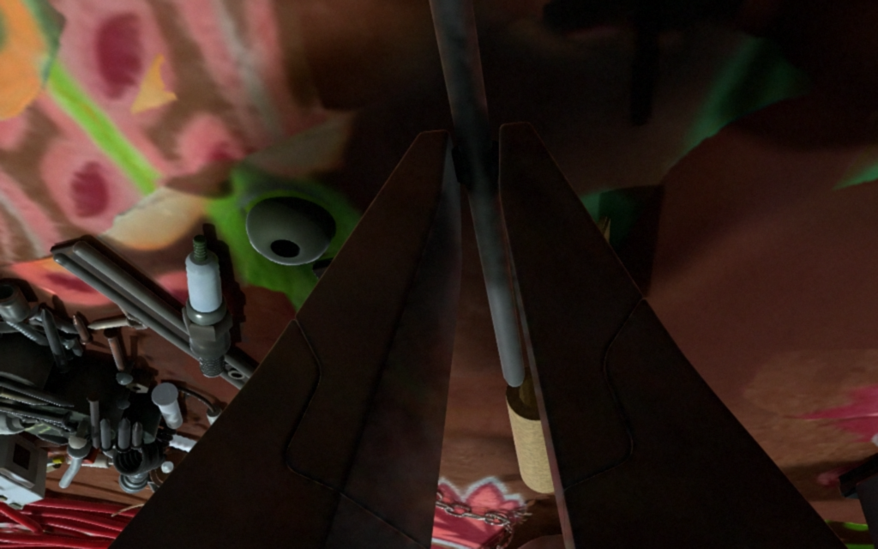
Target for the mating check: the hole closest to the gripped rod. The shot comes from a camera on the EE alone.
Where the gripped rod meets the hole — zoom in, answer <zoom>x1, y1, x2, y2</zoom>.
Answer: <zoom>430, 310, 630, 510</zoom>
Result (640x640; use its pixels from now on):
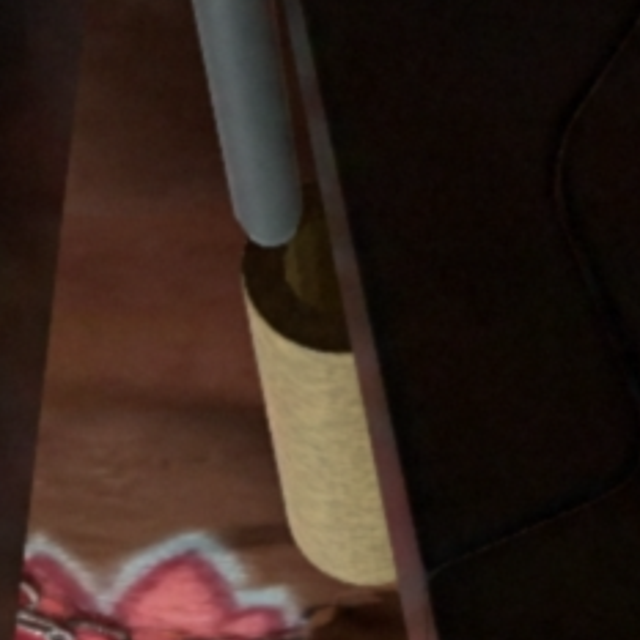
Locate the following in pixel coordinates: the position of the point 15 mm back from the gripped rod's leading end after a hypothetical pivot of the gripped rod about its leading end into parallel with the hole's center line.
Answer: (255, 123)
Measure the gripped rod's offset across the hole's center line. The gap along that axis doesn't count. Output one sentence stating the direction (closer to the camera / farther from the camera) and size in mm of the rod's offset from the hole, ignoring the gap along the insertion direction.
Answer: The rod is 7.3 mm closer to the camera.
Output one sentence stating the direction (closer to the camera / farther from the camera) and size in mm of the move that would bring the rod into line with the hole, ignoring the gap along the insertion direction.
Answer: Move it 7.3 mm farther from the camera.
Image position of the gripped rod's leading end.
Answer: (273, 232)
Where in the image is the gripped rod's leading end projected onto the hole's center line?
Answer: (324, 130)
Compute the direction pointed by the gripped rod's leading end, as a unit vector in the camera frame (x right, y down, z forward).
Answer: [0.17, 0.57, 0.80]
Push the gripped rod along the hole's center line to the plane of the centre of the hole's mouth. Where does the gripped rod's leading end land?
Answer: (293, 358)
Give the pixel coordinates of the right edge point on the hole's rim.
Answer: (393, 257)
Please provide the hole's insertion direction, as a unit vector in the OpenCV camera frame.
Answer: [0.16, 0.58, 0.80]
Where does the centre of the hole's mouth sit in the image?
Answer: (339, 263)
